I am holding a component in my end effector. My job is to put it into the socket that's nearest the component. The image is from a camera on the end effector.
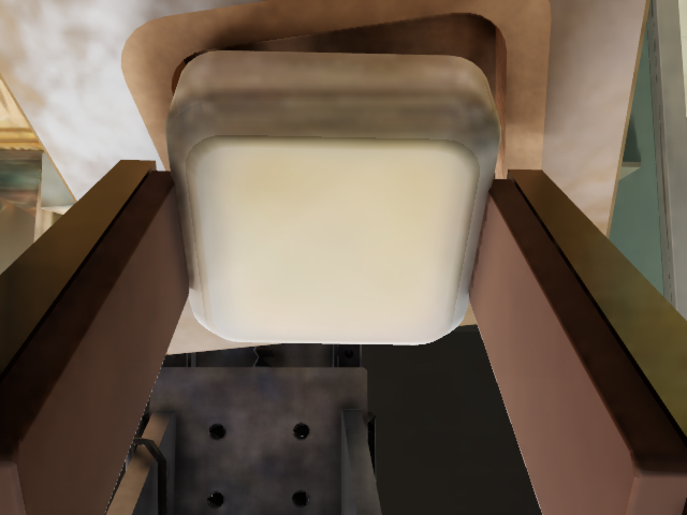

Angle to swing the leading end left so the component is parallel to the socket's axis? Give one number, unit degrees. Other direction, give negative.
1

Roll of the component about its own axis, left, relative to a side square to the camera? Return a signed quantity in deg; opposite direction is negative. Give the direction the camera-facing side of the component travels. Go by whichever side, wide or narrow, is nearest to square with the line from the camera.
0

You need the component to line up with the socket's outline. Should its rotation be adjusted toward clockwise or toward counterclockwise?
It should be adjusted toward counterclockwise.

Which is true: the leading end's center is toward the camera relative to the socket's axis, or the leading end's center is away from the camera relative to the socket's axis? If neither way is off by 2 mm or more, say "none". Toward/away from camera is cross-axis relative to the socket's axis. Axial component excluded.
none

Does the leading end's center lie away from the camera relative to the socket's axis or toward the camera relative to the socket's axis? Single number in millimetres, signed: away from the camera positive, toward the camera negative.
-1

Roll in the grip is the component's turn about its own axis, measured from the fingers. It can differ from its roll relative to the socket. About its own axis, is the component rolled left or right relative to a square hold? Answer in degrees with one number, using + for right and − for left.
0

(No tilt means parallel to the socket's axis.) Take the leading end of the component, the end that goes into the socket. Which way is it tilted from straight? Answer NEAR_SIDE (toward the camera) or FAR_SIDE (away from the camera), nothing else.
FAR_SIDE

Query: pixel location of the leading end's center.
(332, 180)

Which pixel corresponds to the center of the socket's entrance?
(352, 162)

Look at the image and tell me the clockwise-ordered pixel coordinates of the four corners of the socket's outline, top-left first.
(156, 55), (507, 5), (503, 245), (244, 273)

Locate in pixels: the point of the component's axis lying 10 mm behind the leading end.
(331, 233)

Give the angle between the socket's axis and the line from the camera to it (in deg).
42°

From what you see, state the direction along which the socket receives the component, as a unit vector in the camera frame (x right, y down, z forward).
[-0.01, -0.76, 0.65]

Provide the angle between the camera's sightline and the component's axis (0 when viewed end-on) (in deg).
36°

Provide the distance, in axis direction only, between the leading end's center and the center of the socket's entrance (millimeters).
4 mm

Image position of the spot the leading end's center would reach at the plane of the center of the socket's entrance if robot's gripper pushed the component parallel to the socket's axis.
(331, 159)
